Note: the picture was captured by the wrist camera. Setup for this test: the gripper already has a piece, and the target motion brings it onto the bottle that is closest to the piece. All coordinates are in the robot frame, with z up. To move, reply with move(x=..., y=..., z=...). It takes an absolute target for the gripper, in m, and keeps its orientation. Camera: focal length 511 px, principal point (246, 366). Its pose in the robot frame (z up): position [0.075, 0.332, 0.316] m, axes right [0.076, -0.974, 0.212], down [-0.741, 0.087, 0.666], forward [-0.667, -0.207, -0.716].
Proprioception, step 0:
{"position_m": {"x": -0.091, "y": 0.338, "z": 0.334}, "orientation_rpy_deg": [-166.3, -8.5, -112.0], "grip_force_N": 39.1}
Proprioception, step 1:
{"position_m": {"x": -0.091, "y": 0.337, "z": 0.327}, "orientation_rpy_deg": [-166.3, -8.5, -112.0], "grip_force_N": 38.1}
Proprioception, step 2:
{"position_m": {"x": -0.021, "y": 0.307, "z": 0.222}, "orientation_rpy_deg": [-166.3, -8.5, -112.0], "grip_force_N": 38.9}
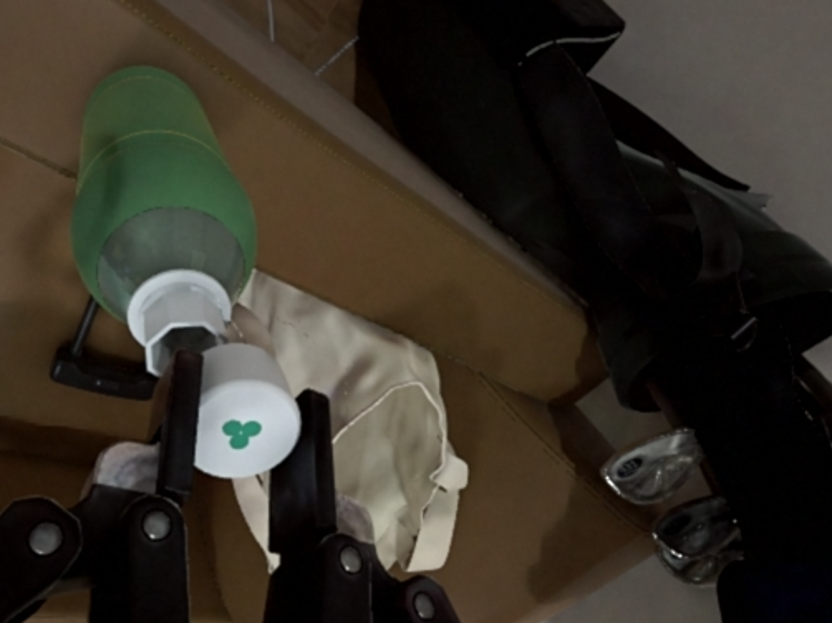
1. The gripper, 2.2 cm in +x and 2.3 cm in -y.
move(x=0.001, y=0.284, z=0.222)
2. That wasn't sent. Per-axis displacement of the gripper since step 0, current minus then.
{"x": 0.070, "y": -0.031, "z": -0.112}
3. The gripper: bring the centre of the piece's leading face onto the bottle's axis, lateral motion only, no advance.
move(x=-0.019, y=0.317, z=0.222)
